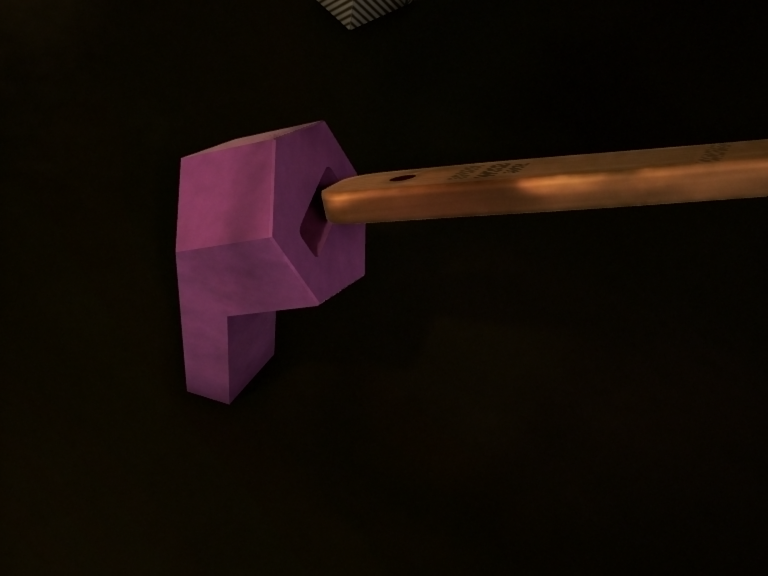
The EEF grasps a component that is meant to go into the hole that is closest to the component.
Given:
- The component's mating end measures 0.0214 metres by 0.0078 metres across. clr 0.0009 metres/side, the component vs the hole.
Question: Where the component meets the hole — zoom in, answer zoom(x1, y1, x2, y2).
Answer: zoom(220, 30, 670, 480)
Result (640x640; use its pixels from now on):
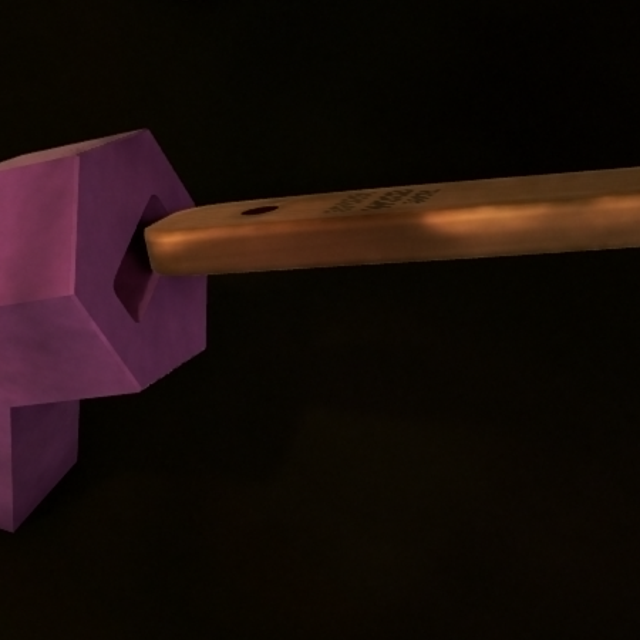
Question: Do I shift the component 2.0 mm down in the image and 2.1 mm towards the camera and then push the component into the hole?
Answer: No. Tilt the component's tail end 3° up in the image and 2° towards the camera, pivoting on its leading end. Twist it 29° counterclockwise, as seen from its tail end. Then make that move, and guide it straight in.
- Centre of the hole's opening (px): (145, 257)
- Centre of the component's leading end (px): (156, 242)
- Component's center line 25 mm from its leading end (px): (293, 228)
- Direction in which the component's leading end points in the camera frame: [-0.89, 0.05, 0.45]
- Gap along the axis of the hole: 1.3 mm
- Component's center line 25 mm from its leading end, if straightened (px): (289, 220)
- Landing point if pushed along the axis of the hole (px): (150, 243)
